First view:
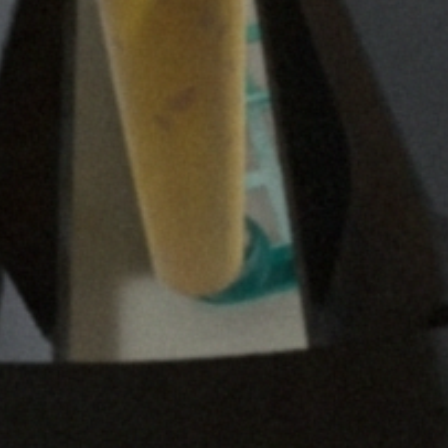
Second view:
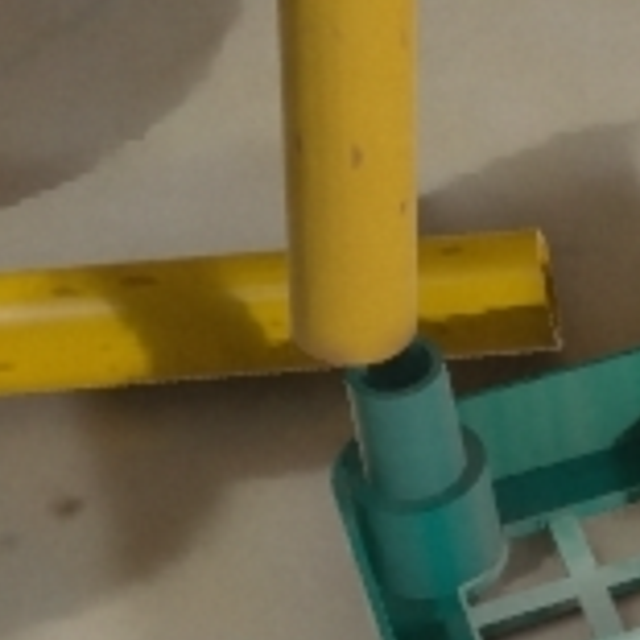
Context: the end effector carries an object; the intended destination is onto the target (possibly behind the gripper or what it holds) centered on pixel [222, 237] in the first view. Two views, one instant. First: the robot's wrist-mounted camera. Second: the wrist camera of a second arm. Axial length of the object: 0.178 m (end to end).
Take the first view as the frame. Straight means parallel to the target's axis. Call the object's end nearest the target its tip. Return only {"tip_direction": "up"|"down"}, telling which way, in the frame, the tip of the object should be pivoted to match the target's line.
{"tip_direction": "up"}

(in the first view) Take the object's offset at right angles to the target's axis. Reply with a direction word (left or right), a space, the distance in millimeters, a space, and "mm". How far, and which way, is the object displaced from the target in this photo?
left 5.6 mm

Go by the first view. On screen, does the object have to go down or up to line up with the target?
Up
